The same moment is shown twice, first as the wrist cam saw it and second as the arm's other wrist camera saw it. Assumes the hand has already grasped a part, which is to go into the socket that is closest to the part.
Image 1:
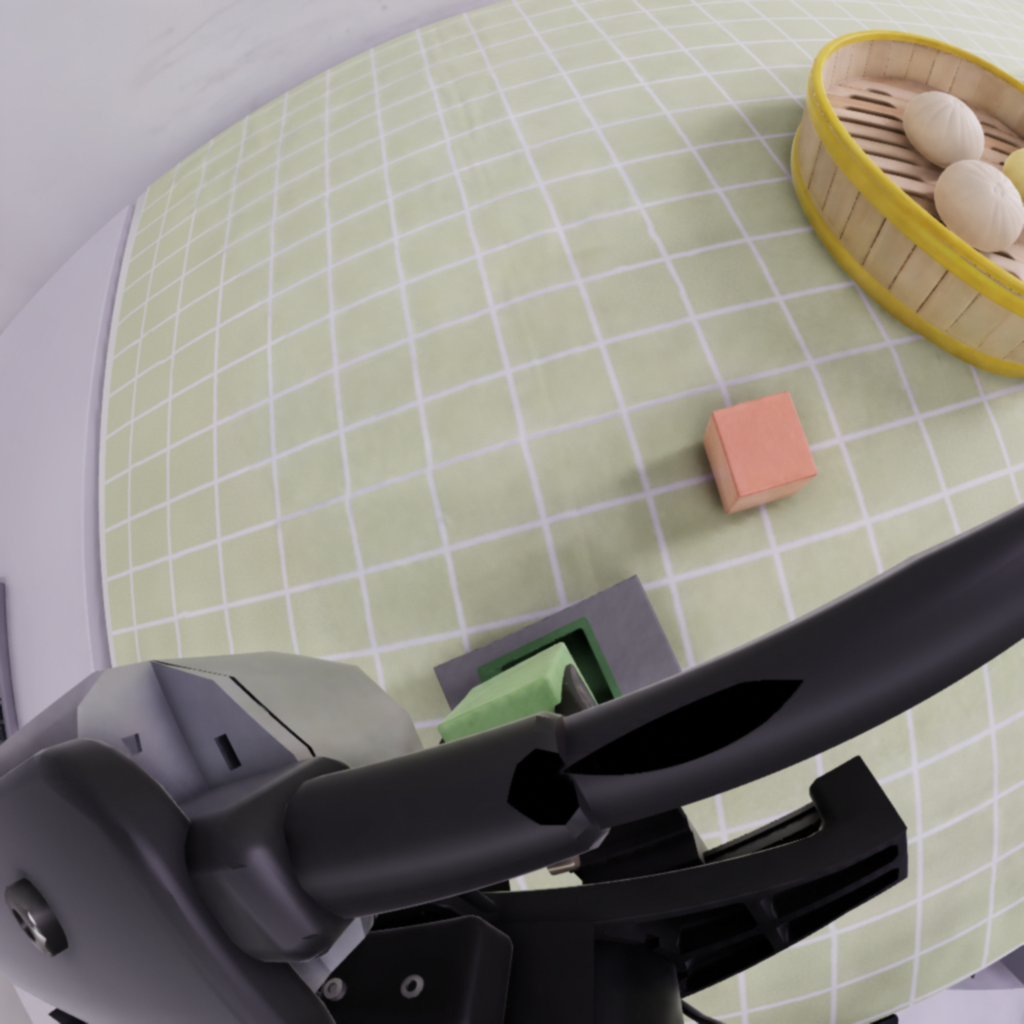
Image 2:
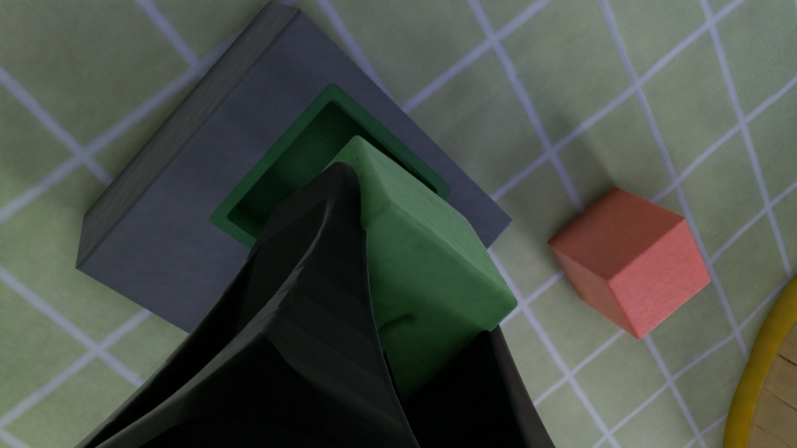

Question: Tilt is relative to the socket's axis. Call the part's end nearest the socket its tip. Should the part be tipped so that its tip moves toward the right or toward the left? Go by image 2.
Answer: Its tip should move toward the left.
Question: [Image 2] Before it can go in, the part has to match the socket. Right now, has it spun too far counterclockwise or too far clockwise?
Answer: counterclockwise
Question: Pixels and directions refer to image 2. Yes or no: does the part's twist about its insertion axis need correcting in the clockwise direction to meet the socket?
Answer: Yes
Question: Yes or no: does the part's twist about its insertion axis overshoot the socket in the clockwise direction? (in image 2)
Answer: No
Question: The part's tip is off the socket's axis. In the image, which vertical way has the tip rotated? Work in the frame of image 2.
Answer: Up
